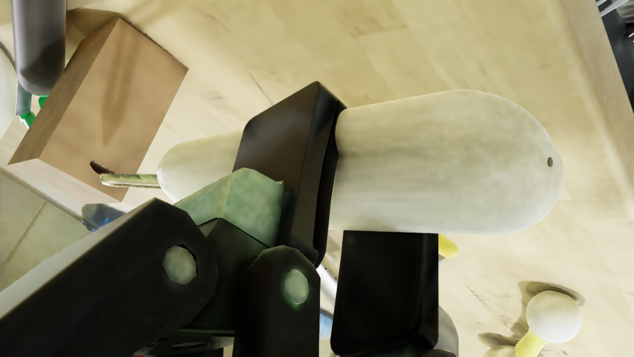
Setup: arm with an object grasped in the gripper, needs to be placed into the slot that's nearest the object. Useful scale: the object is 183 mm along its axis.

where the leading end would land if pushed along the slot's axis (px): [95, 184]

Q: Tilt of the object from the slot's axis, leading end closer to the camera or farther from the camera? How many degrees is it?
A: 0 degrees
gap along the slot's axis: 8.4 mm
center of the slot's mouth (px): [101, 170]
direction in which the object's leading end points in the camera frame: [-0.66, 0.03, 0.75]
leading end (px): [103, 183]

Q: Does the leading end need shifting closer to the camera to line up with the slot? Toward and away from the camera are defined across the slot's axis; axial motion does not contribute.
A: no

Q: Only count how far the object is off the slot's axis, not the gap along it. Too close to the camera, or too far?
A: Too close.
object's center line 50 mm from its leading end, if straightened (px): [162, 177]
